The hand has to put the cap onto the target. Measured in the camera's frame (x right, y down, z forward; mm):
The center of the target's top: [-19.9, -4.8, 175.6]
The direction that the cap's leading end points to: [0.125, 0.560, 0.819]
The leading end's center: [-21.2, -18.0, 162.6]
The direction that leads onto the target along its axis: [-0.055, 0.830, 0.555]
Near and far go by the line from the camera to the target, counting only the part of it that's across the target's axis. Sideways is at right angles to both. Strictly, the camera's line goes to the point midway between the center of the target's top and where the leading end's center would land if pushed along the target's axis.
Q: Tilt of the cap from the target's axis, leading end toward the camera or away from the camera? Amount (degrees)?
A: Away, 21°
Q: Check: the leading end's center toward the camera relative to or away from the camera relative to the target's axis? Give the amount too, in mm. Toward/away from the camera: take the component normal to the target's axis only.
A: Toward, 3.2 mm
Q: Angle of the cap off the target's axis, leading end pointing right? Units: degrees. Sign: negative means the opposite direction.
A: +12
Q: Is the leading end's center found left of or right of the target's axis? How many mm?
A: Left, 2.7 mm
